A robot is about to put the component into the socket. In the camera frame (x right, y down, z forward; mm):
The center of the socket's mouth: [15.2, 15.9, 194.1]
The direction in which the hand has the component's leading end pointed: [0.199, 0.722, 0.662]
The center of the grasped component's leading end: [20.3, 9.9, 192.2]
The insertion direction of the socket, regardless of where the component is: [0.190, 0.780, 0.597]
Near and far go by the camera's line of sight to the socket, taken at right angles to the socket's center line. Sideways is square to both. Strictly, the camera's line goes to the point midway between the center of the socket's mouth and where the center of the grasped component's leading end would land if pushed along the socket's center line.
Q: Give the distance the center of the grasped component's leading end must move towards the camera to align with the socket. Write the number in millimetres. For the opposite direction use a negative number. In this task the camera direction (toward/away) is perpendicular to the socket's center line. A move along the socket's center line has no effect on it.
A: 1.8
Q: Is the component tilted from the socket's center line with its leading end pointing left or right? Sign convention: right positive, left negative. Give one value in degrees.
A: 1
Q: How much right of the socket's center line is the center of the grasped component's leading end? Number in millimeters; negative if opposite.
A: 6.3
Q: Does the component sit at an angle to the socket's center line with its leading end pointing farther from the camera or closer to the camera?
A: farther
